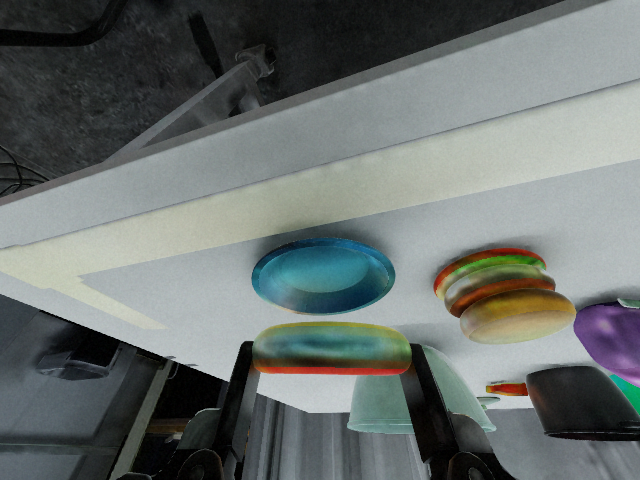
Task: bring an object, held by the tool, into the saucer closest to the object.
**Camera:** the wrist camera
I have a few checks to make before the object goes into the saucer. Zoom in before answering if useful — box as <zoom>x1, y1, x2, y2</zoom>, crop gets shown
<zoom>160, 110, 530, 480</zoom>
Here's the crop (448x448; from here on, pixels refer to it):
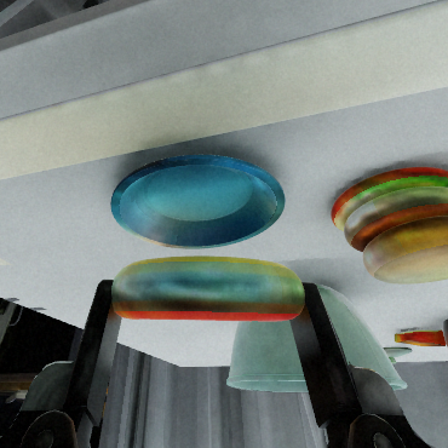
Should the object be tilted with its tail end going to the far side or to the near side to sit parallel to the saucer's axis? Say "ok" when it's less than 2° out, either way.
near side
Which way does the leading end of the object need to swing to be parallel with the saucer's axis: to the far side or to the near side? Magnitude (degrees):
far side, 13.8°
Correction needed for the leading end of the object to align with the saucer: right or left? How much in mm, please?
left, 4.3 mm
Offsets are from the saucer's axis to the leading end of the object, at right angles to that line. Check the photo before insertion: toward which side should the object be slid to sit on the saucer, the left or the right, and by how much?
The left, 4.3 mm
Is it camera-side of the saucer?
Yes.
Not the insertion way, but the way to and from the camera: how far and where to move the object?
22.4 mm farther from the camera
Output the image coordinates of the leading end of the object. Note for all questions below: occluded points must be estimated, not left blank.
(206, 266)
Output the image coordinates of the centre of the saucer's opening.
(197, 212)
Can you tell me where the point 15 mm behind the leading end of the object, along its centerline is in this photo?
(206, 306)
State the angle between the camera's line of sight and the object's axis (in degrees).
82.5°
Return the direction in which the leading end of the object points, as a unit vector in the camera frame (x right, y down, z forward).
[0.02, -0.87, 0.48]
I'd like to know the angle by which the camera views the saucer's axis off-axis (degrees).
58.5°
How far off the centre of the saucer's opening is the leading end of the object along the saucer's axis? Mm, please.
40.0 mm
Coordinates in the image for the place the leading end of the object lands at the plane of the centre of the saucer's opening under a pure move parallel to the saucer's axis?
(204, 189)
